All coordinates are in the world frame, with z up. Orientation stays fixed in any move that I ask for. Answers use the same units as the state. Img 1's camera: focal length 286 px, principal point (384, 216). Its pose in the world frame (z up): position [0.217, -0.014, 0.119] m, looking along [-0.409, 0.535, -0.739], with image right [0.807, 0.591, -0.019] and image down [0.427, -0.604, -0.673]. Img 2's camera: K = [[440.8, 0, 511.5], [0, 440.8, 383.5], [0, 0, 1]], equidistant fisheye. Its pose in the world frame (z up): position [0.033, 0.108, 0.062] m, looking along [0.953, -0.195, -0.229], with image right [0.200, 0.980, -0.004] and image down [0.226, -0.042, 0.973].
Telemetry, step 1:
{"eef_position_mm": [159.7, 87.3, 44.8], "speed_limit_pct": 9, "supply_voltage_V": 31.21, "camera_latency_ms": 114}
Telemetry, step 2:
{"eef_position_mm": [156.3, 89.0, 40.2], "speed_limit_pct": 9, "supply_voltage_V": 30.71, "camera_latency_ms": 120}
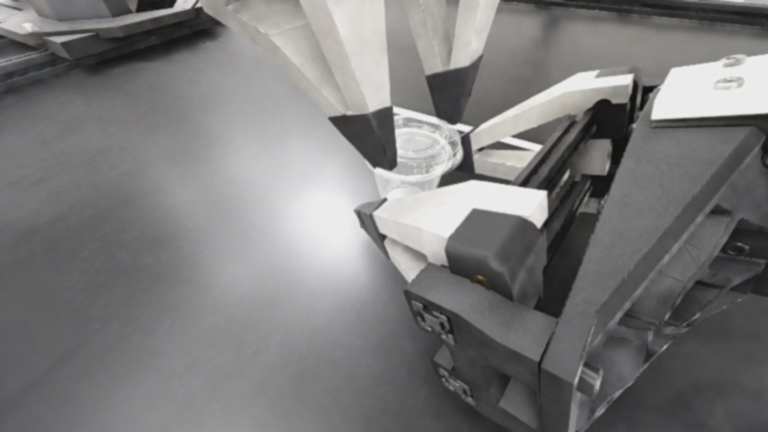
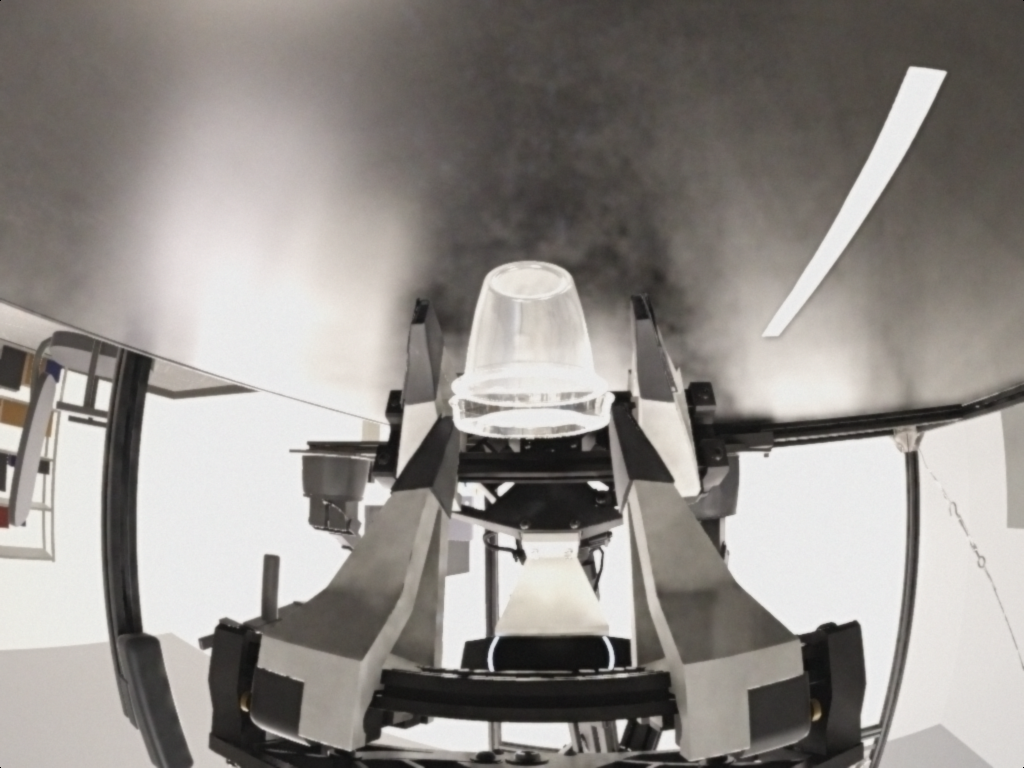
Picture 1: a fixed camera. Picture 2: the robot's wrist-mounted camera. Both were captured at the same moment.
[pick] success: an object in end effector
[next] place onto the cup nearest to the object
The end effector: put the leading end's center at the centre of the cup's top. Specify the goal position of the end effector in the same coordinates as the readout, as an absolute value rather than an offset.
[153.9, 88.7, 37.8]
